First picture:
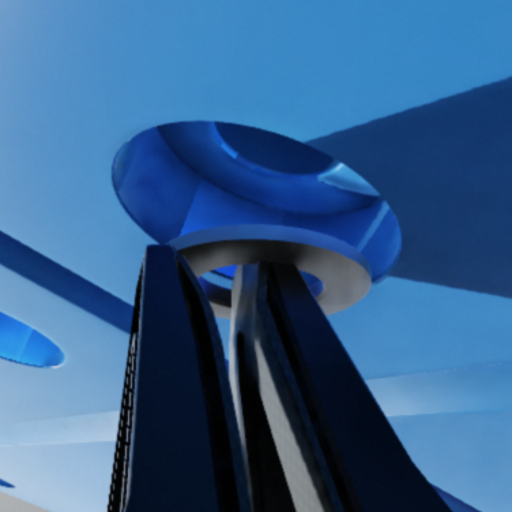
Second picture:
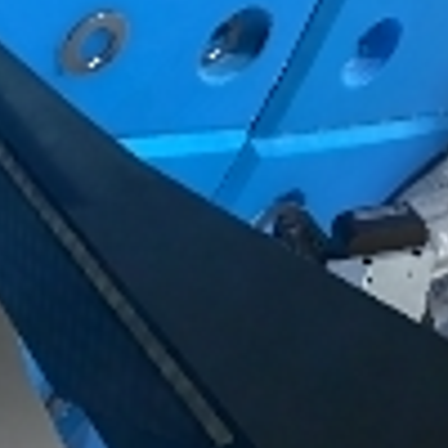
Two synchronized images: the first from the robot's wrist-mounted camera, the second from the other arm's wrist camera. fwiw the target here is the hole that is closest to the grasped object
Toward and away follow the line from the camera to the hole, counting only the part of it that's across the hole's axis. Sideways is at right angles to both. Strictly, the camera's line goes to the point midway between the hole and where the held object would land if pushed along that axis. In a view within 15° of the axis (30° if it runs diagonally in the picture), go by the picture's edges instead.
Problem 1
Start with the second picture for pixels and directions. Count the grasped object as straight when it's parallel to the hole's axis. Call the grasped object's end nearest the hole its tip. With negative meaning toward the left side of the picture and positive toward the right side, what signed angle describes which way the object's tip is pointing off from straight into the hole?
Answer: +11°

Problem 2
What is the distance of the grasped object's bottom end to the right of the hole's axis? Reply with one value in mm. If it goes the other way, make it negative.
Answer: -1

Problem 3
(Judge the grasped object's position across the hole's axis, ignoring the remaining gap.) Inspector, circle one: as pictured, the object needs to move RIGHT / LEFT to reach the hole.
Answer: Right

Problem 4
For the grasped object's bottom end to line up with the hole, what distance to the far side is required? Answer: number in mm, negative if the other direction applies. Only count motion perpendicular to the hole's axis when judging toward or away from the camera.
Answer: 5
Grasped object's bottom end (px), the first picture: (260, 270)
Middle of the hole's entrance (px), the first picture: (250, 220)
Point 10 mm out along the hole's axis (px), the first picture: (229, 283)
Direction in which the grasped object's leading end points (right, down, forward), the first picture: [0.04, -0.89, 0.46]
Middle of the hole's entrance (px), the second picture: (276, 218)
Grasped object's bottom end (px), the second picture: (277, 222)
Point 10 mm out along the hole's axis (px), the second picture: (287, 230)
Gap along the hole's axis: 5 mm
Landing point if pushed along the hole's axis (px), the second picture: (272, 216)
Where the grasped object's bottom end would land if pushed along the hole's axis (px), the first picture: (269, 241)
